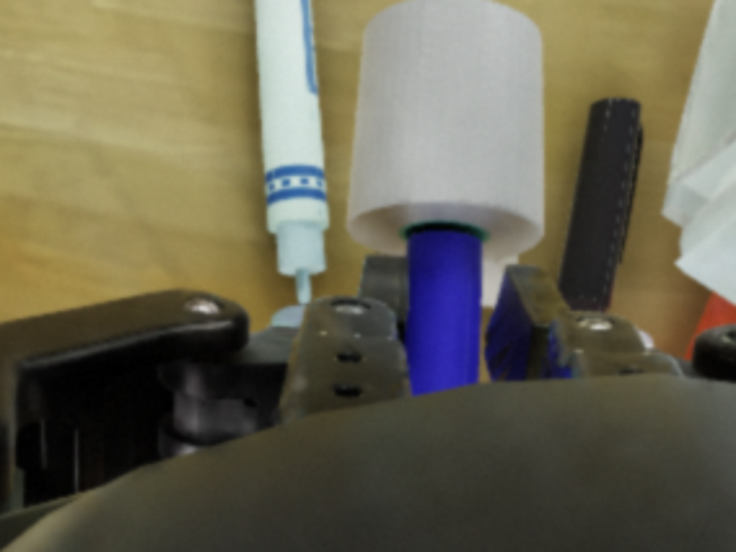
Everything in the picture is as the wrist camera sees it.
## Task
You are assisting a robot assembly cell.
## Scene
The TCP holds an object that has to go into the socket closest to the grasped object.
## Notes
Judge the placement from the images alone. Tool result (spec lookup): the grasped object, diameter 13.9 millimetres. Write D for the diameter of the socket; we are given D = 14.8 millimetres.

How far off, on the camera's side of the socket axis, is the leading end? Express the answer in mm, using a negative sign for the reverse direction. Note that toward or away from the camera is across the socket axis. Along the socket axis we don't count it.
3.4

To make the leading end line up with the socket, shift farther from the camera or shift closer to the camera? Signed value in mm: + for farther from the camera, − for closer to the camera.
3.4

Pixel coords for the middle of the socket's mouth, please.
(444, 235)

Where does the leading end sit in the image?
(444, 242)

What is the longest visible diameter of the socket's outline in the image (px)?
80 px

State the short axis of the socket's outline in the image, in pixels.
25 px

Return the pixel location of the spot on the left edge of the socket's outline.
(403, 233)

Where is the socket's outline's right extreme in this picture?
(484, 236)

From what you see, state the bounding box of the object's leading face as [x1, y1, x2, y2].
[406, 230, 483, 253]

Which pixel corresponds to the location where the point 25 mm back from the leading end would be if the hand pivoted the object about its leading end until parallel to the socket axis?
(437, 377)

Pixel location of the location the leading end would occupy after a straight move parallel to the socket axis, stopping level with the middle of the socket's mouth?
(445, 229)
